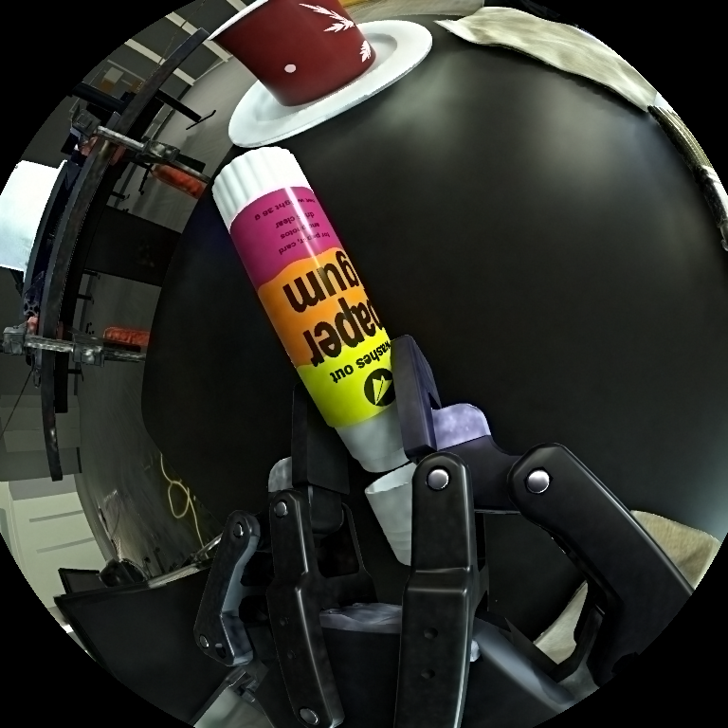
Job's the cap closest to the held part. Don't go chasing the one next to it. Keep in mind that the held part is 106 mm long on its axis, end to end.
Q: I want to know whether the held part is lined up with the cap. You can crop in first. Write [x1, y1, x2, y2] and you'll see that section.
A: [190, 90, 640, 540]
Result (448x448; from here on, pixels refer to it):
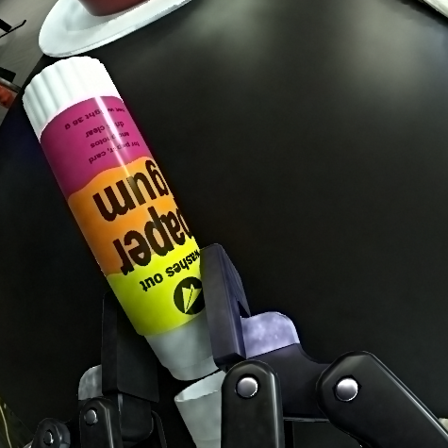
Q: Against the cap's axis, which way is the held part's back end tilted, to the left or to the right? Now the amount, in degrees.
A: 3° left
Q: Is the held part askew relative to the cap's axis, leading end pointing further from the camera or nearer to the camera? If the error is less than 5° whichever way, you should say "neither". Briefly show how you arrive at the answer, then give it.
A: If it were straight, the held part would be seen about 84° from end-on
It's seen about 61° from end-on
Its back end leans 84 - 61 = 23° nearer to the camera, so its leading end points further from the camera
Answer: further
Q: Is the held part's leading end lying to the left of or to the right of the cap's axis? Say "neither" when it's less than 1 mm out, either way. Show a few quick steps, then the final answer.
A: Leading end at (202, 358), cap at (213, 382)
Gap along the axis ≈ 9.6 mm
Pushed straight in, it lands at (213, 382)
Its miss has a component of 0.4 px to the right
Scale that way ≈ 2.85 px/mm
Offset = 0.4 / 2.85 = 0.1 mm
Answer: neither
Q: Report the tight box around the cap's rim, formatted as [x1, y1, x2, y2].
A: [177, 364, 250, 400]
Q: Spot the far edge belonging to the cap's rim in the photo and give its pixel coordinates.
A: (210, 375)
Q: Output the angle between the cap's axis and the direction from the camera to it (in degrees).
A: 78
